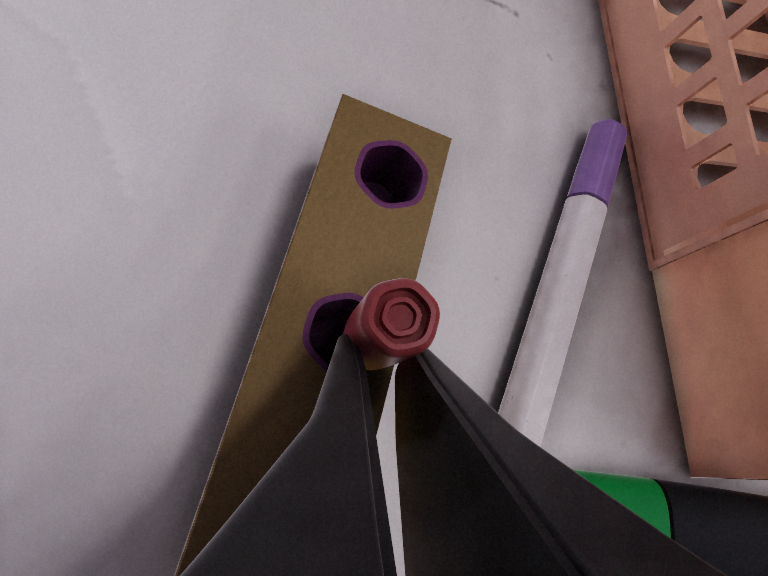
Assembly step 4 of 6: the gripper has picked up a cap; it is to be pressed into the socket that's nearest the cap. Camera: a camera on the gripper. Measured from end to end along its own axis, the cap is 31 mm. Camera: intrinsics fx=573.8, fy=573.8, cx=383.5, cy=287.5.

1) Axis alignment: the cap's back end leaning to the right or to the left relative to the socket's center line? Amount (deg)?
Left, 7°

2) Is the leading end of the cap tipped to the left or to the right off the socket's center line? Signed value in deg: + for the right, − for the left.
+7

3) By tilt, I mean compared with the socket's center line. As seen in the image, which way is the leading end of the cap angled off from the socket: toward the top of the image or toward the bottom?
top

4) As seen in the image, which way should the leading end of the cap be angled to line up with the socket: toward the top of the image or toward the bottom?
bottom

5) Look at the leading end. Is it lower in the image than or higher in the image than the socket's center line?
Lower

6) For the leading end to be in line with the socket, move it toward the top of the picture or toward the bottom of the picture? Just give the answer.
Up

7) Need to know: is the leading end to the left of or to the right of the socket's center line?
Right

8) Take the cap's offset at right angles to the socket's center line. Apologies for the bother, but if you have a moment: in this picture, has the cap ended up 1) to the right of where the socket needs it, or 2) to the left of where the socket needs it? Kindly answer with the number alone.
1

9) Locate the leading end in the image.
[374, 338]

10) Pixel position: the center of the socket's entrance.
[345, 333]

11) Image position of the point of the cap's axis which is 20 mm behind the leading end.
[390, 325]

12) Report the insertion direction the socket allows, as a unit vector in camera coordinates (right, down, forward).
[-0.28, 0.28, 0.92]

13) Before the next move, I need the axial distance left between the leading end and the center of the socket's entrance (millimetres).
2 mm

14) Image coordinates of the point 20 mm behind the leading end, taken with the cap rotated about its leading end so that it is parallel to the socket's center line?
[406, 313]

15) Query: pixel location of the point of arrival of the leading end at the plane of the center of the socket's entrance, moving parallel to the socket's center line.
[370, 340]
